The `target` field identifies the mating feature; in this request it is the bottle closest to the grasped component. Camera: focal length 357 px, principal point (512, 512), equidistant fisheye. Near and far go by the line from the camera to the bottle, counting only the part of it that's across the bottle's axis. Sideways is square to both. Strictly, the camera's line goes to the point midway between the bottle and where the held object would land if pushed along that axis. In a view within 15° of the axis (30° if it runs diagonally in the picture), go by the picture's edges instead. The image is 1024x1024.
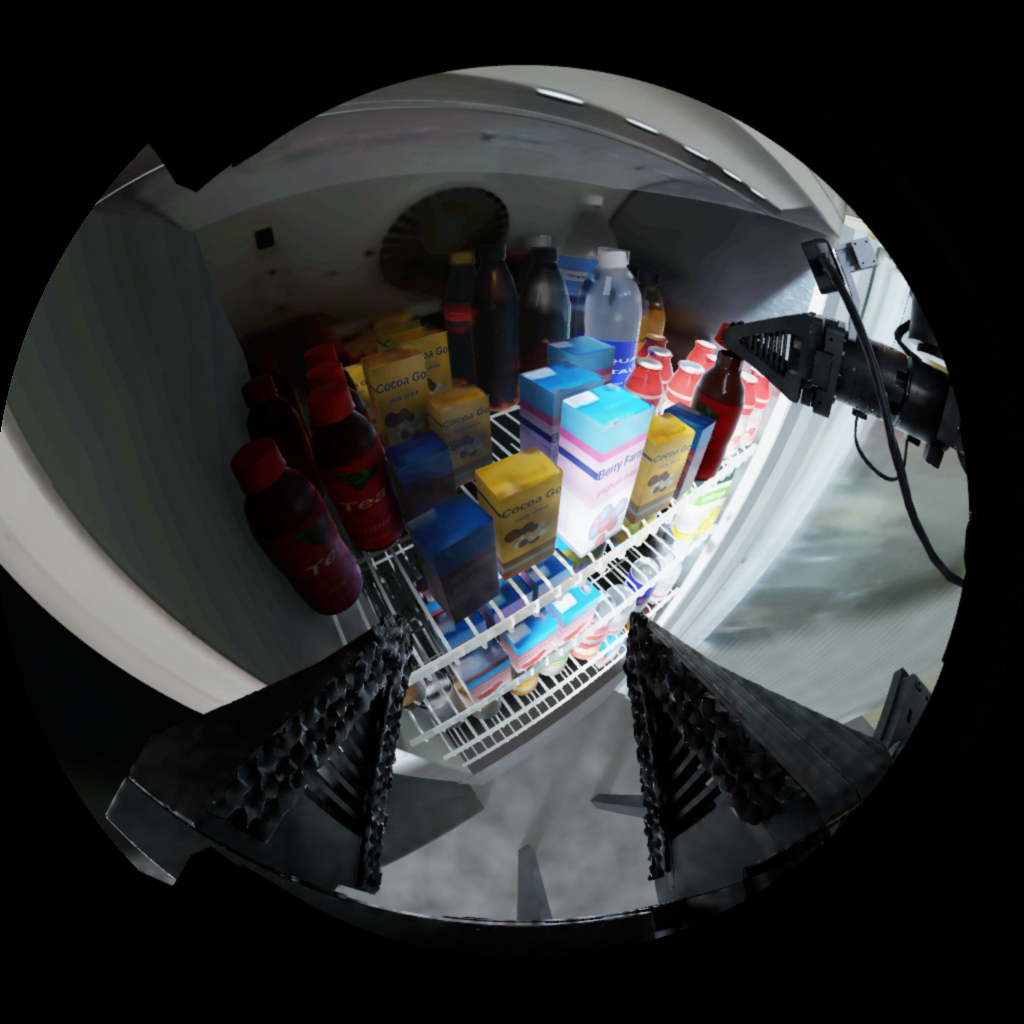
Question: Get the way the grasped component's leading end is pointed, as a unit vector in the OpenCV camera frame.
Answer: [-0.11, 0.59, 0.80]
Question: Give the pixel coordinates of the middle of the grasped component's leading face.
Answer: (729, 345)
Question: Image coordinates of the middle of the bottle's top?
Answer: (731, 354)
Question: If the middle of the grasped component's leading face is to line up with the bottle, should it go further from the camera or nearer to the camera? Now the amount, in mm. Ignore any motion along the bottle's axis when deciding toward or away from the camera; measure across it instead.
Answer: Hard to tell from this view: somewhere between 0.0 mm and 15.0 mm further. I'd look again from closer, or from another side.
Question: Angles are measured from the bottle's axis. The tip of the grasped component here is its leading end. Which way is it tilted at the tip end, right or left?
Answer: left
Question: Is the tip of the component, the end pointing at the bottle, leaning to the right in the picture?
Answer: No
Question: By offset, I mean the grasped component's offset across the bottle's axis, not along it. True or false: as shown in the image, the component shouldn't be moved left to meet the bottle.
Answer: True
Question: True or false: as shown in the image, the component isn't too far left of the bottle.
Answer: False
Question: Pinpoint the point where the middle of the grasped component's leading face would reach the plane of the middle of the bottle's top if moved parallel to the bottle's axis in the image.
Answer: (727, 354)
